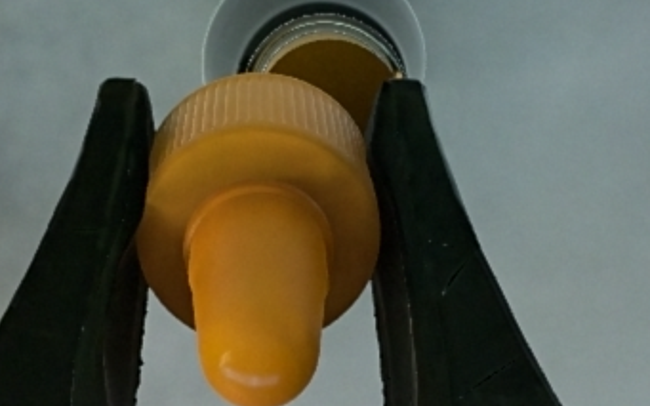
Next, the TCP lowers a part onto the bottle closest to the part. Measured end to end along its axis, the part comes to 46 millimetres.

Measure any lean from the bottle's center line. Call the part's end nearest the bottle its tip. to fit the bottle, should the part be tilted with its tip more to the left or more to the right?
right
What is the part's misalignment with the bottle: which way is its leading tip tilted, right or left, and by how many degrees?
Left, 2 degrees
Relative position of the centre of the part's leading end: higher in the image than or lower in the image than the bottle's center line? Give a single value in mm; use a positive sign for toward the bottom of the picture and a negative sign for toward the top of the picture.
+4.4
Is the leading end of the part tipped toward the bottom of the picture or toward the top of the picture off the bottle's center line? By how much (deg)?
Up, 10°
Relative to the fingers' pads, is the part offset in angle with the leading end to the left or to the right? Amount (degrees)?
Left, 1°
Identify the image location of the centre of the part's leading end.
[257, 178]
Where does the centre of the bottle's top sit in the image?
[329, 112]
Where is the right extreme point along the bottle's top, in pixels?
[404, 112]
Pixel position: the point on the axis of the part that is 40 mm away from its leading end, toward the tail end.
[262, 344]
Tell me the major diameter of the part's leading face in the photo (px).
225 px
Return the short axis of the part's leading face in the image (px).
206 px
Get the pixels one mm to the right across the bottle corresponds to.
5.8
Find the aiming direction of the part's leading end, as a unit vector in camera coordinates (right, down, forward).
[-0.02, -0.28, 0.96]
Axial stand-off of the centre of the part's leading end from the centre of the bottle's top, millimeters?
Hard to tell from nearly end-on: probably 25 to 41 mm. A look from the side would settle it.
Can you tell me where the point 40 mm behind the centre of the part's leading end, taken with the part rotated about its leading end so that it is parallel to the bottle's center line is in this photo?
[249, 279]
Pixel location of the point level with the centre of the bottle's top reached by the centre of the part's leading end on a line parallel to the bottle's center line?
[261, 137]
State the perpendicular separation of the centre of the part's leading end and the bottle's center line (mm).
12.5 mm
